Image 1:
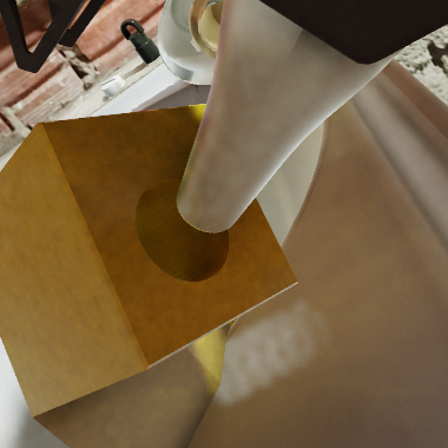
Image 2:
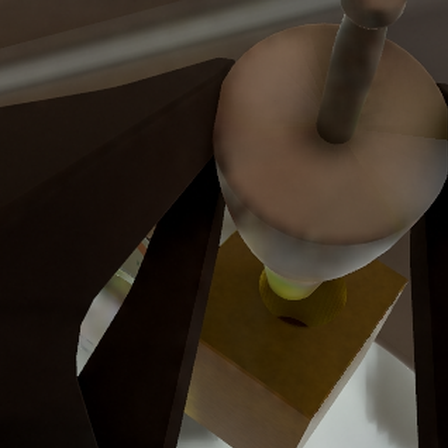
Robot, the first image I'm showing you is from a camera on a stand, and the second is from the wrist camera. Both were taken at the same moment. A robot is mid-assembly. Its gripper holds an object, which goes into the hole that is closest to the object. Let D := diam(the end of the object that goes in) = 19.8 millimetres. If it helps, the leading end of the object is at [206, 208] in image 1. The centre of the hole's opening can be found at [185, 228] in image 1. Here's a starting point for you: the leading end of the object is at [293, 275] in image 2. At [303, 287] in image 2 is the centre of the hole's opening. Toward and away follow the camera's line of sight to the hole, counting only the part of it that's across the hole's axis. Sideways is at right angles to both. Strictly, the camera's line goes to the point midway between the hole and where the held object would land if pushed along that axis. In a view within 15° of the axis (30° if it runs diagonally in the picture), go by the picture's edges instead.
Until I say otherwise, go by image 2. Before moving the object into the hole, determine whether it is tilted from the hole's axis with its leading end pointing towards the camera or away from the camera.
away
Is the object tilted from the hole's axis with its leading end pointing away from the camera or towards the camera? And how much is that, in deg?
away, 19°
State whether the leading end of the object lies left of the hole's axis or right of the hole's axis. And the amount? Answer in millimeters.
left, 3.2 mm
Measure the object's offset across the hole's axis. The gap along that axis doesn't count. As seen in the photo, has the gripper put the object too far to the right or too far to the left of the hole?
It has put it too far to the left.
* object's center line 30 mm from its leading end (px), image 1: [272, 85]
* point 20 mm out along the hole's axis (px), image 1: [252, 182]
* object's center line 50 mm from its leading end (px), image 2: [317, 189]
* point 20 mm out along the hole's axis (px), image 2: [319, 237]
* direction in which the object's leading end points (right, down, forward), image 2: [-0.11, 0.26, 0.96]
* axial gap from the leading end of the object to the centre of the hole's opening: 4.5 mm
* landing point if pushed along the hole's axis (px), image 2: [290, 285]
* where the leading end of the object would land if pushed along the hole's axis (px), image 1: [192, 217]
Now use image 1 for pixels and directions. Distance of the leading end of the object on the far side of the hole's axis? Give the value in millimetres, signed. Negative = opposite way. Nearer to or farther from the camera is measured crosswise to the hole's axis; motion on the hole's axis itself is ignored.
+3.1
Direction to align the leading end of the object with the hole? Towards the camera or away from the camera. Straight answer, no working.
towards
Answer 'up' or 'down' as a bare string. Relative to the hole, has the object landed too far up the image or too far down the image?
up
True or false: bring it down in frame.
True
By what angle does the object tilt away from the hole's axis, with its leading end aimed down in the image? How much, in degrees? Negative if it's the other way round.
+18
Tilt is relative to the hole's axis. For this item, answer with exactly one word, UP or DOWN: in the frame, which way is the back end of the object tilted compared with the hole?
UP
